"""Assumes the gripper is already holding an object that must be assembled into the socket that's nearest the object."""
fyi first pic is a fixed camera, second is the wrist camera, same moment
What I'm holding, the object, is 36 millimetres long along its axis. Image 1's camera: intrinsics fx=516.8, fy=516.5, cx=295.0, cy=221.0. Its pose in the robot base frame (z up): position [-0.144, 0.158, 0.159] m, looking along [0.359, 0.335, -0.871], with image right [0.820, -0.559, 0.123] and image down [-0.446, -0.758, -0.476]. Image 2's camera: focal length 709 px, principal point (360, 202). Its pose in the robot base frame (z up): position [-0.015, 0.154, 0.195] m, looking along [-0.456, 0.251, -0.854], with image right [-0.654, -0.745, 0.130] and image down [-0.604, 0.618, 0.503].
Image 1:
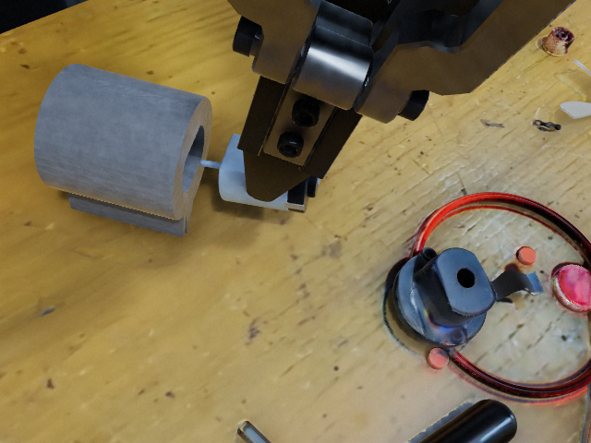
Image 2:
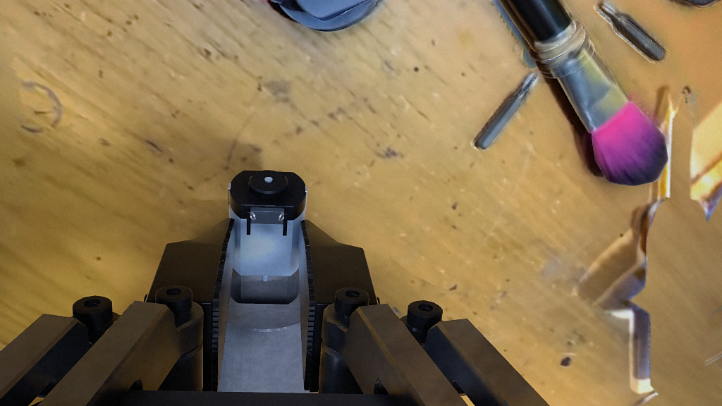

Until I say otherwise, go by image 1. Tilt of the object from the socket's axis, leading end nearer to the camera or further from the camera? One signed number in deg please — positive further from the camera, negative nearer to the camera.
7

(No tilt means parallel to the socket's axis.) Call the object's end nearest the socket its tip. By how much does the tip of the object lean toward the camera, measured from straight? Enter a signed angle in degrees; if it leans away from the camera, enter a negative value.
-7°

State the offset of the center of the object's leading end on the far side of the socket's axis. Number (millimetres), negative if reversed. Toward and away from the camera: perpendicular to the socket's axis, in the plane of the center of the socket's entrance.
0

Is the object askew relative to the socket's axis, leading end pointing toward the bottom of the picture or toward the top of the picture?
Down

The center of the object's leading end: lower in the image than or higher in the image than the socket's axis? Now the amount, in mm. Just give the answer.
0 mm

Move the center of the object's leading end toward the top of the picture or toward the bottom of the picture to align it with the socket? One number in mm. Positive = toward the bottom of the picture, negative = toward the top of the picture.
0
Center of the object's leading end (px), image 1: (201, 162)
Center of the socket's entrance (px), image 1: (193, 159)
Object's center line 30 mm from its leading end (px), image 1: (298, 178)
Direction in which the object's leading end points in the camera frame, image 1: [-0.98, -0.17, 0.13]
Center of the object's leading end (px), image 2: (265, 279)
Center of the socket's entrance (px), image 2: (264, 286)
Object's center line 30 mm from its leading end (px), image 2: (267, 198)
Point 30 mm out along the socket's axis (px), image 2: (267, 196)
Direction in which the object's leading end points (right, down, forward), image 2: [-0.11, 0.78, 0.62]
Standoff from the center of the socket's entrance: 2 mm
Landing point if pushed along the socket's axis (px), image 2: (265, 286)
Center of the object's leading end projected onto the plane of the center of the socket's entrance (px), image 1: (193, 160)
